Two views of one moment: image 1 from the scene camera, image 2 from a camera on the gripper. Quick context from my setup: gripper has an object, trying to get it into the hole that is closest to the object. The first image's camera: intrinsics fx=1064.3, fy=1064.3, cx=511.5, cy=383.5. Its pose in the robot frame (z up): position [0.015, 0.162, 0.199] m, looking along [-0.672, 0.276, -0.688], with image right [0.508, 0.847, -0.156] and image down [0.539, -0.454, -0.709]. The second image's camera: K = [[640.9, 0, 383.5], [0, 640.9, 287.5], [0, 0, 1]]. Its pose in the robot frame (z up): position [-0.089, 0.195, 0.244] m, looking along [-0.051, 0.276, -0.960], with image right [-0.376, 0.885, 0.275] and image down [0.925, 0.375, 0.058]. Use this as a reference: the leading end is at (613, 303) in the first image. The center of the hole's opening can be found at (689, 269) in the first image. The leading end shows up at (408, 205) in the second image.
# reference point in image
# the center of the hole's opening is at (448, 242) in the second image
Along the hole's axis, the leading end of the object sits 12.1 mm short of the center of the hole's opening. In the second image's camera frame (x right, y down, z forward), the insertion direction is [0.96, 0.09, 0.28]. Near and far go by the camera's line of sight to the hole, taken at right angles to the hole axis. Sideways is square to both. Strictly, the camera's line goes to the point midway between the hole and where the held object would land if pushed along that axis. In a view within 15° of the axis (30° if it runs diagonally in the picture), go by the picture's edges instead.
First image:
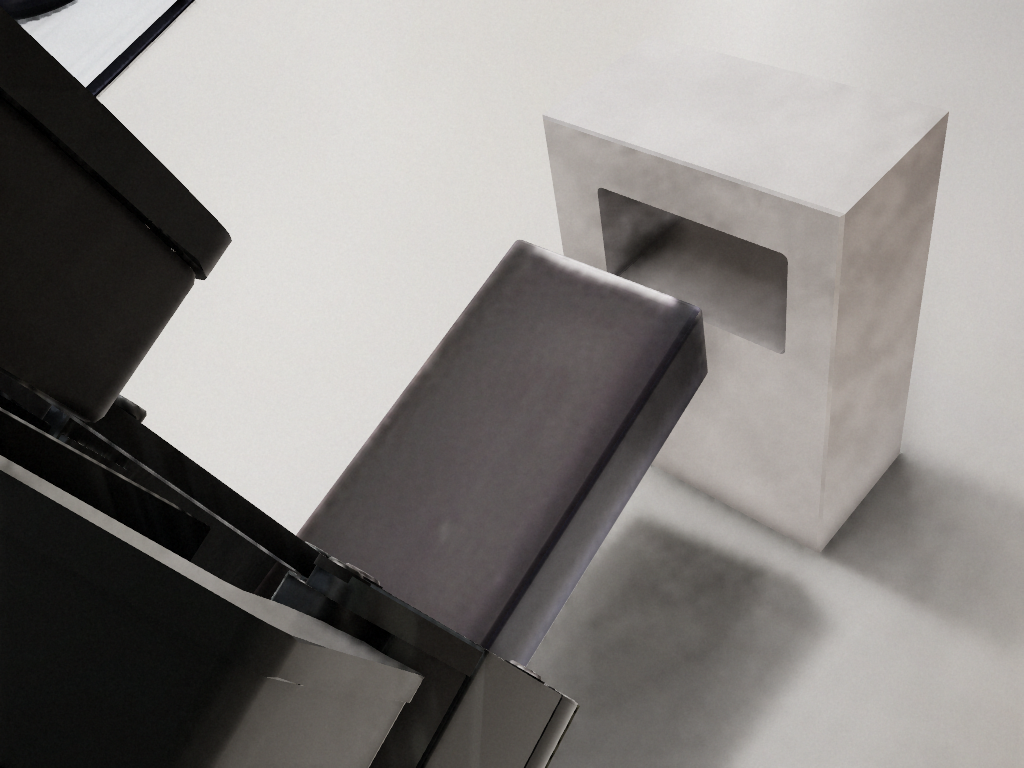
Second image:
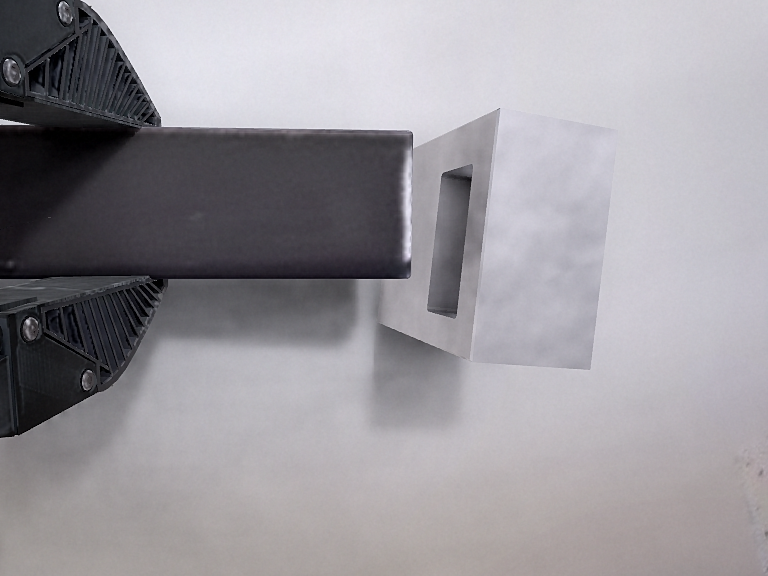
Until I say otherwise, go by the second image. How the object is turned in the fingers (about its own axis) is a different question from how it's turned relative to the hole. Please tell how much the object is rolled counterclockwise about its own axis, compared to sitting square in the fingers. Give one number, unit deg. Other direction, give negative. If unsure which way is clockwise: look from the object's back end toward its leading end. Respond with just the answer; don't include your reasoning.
-1

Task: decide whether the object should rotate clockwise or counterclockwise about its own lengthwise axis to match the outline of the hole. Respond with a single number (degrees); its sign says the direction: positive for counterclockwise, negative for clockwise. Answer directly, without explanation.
6

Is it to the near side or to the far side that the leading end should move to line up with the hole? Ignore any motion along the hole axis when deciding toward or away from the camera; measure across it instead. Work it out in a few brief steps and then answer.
The second image: leading end at (408, 205), hole at (448, 242)
The first image: leading end at (613, 303), hole at (689, 269)
Let g be the gap along the axis, d the offset away from the second image's camera, and s the offset downward in the second image
s ≈ -9.2 mm
In the second image it looks 13.0 mm out along the axis: 0.93 g + 0.37 d + 0.01 s = 13.0
In the first image it looks -5.1 mm across the axis (down is positive): 0.54 d + 0.84 s = -5.1
Solving: g = 12.1 mm, d = 4.9 mm
So: Near side

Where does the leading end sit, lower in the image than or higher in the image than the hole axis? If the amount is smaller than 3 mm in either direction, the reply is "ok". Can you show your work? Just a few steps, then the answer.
Leading end at (408, 205), hole at (448, 242)
Gap along the axis ≈ 12.1 mm
Pushed straight in, it lands at (446, 210)
Its miss has a component of 31.2 px toward the top of the picture
Scale that way ≈ 3.39 px/mm
Offset = 31.2 / 3.39 = 9.2 mm
So: Higher

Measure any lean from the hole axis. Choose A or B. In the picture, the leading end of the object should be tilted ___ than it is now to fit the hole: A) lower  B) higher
A

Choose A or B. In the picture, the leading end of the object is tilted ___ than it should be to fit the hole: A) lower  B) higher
B

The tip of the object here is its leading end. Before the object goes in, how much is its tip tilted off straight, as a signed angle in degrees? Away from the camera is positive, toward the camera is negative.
-12°

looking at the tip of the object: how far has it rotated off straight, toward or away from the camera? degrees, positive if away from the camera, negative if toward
-12°

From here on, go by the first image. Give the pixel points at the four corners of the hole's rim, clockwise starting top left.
(596, 185), (788, 255), (785, 356), (608, 280)

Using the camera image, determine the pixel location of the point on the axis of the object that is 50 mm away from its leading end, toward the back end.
(474, 508)

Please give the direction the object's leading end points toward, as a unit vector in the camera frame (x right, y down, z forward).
[0.54, -0.76, 0.36]

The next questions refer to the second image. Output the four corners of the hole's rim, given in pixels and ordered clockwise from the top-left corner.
(441, 173), (473, 163), (456, 319), (426, 311)

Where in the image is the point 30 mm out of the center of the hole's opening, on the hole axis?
(349, 229)

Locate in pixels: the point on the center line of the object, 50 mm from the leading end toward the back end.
(236, 203)

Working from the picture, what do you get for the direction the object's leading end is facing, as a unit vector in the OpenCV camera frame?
[1.00, 0.00, 0.06]

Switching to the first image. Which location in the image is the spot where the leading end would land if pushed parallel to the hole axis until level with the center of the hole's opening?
(650, 270)
